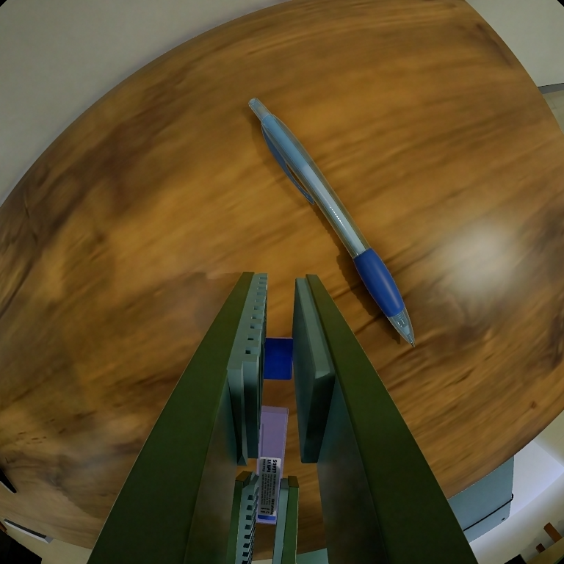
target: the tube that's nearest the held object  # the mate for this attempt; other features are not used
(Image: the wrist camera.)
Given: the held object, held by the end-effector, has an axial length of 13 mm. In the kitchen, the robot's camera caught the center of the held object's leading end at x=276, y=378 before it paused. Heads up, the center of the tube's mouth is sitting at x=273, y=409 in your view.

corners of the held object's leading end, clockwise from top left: x=261, y=376, x=290, y=377, x=291, y=380, x=260, y=379
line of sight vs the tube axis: 58.5°
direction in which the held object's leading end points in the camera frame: [-0.04, 0.99, -0.12]
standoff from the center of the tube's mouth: 1.74 cm
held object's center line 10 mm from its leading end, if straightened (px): x=278, y=348
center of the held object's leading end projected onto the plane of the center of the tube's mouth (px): x=273, y=424
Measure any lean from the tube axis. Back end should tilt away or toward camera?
toward
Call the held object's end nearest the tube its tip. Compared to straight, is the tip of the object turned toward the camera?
Yes
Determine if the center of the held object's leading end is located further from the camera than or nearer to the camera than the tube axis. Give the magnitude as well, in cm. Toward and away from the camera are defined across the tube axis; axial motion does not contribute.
0.97 cm nearer
